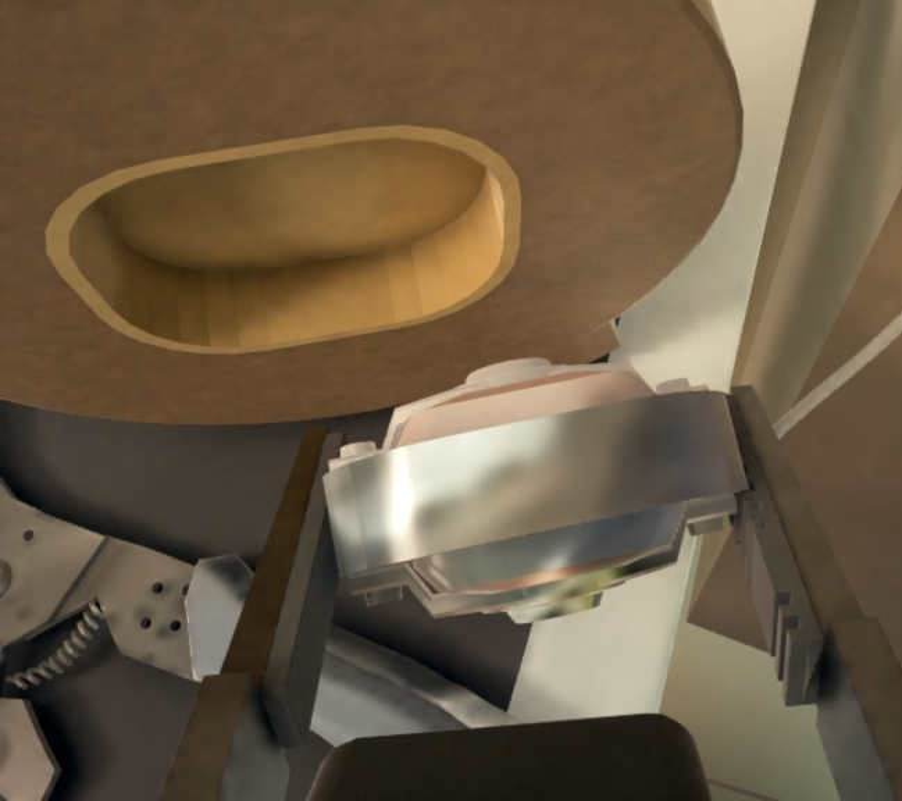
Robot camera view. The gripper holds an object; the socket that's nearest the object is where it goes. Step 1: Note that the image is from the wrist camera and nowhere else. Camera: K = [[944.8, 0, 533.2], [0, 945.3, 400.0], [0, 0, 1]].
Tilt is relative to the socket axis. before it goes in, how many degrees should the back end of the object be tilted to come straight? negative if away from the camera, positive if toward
+11°
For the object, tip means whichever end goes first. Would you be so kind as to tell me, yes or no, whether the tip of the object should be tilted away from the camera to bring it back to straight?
Yes
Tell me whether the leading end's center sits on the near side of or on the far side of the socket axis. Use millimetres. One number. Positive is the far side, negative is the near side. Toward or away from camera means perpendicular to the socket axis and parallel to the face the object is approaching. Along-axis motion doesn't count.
+2.7
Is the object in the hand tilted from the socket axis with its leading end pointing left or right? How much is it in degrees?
left, 1°
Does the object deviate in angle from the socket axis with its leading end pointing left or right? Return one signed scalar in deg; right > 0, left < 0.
-1
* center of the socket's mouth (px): [305, 258]
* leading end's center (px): [507, 369]
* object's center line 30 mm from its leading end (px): [547, 559]
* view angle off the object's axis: 79°
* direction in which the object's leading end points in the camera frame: [-0.21, -0.97, 0.16]
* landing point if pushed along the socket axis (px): [481, 241]
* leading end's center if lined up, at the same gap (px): [322, 393]
